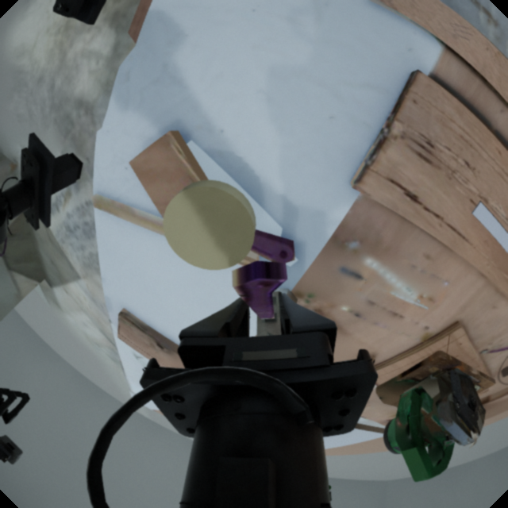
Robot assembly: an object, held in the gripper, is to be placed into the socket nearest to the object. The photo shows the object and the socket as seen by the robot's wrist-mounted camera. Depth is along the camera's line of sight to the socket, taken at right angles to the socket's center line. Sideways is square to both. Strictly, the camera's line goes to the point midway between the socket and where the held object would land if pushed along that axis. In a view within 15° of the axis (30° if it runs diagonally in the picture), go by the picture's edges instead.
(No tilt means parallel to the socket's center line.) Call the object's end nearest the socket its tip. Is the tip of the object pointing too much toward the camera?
No
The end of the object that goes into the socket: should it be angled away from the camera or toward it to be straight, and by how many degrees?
Toward the camera, 13°
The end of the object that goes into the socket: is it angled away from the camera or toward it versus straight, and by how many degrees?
Away from the camera, 13°
